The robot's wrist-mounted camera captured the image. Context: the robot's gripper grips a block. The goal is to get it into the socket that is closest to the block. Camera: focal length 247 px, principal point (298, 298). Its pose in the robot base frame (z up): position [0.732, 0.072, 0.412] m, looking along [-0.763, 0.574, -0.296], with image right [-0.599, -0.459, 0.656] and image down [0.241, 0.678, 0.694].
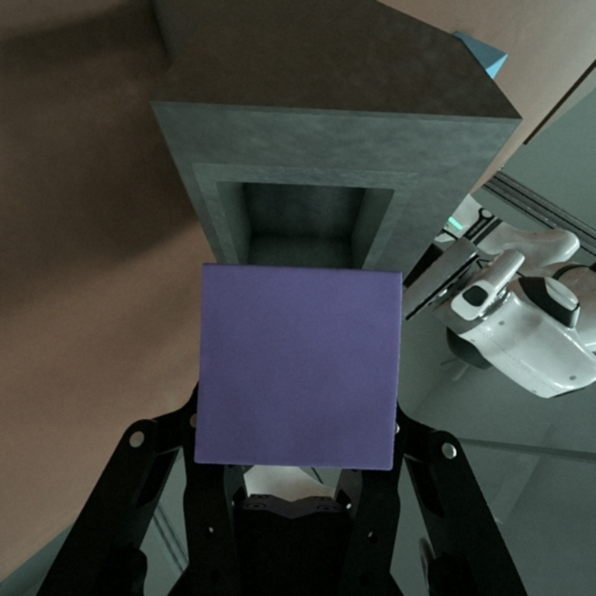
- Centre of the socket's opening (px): (302, 245)
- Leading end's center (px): (300, 276)
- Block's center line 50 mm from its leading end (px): (295, 396)
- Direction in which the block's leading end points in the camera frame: [0.04, -1.00, 0.01]
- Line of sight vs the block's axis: 84 degrees
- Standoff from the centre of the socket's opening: 17 mm
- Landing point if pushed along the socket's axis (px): (301, 245)
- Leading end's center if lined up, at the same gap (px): (301, 276)
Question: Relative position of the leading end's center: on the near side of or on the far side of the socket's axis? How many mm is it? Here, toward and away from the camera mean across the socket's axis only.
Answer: 0 mm
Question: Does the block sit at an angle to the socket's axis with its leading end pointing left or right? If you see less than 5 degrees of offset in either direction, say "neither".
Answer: neither
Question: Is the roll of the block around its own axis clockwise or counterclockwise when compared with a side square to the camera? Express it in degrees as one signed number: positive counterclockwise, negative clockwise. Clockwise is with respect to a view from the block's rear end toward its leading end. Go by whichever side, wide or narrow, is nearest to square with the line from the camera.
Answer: -1
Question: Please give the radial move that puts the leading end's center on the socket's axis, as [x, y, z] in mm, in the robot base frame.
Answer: [-0.2, 0.1, 0.1]
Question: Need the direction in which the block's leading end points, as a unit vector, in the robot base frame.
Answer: [-0.28, -0.69, -0.67]
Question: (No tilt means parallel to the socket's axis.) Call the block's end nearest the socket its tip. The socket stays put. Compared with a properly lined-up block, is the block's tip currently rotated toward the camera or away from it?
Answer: The tip is rotated 28° toward the camera.
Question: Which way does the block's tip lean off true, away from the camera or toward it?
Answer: Toward
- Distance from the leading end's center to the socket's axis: 0 mm
